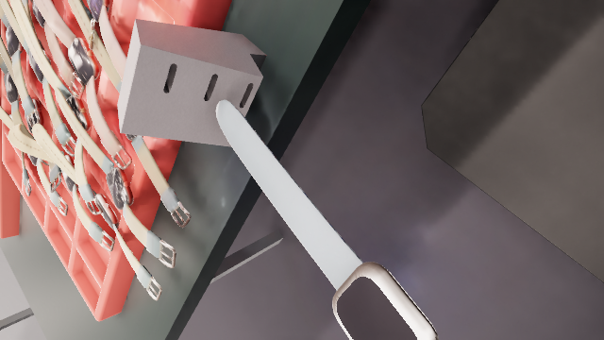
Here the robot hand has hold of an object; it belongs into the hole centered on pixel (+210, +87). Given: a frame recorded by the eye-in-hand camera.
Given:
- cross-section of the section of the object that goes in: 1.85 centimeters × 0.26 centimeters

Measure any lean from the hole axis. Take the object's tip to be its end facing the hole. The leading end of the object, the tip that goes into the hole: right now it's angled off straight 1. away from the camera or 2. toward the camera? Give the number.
2
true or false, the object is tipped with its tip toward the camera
true
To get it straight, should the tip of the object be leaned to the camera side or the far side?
Lean it 5° to the far side.
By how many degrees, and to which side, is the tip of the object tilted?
10° to the left
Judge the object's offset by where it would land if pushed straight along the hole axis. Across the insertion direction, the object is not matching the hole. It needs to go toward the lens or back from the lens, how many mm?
Toward the lens, 8.9 mm.
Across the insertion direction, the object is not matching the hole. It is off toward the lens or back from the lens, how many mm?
Back from the lens, 8.9 mm.
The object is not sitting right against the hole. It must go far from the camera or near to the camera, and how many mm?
Near to the camera, by 8.9 mm.
